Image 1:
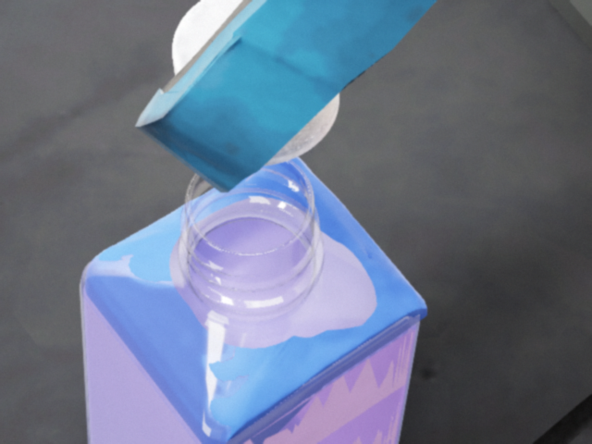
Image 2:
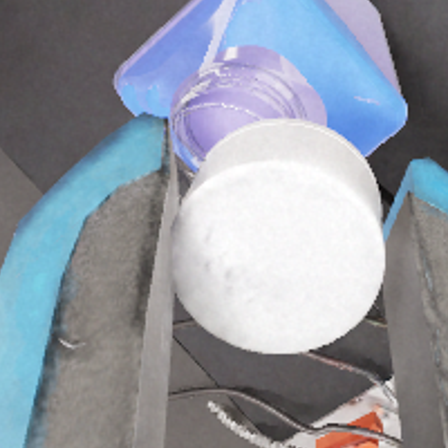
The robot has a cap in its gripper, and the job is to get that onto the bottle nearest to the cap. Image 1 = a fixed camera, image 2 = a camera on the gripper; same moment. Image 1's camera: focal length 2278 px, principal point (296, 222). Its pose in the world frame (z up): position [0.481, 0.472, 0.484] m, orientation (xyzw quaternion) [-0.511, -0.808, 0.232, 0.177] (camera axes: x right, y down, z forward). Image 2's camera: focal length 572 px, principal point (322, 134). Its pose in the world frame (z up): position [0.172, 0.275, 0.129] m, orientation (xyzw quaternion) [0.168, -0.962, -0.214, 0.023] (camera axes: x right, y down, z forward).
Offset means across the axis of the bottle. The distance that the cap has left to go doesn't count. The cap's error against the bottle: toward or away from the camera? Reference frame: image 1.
Away

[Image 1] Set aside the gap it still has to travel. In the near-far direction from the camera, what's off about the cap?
It's too far from the camera.

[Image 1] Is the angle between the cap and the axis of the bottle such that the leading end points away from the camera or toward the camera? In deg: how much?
1 deg toward

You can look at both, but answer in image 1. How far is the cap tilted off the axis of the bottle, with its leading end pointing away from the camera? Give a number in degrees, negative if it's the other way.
-1

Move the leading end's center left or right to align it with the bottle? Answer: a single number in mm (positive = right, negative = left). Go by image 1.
-0.9

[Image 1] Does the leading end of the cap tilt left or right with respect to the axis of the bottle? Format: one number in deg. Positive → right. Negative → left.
7

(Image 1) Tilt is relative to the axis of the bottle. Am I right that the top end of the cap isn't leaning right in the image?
Yes
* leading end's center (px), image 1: (259, 101)
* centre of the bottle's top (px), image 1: (249, 199)
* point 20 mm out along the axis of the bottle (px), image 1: (252, 154)
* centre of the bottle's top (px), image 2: (223, 165)
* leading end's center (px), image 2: (285, 208)
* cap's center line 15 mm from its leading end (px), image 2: (278, 242)
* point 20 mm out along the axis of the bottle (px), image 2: (206, 209)
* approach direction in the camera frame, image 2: [0.03, -0.42, 0.91]
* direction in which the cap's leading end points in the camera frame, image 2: [0.02, -0.31, 0.95]
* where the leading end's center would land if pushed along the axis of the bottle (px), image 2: (292, 166)
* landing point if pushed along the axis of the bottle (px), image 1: (256, 146)

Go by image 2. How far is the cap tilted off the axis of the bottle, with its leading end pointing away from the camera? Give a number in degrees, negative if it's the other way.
7

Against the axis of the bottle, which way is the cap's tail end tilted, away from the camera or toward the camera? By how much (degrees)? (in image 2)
7 deg toward
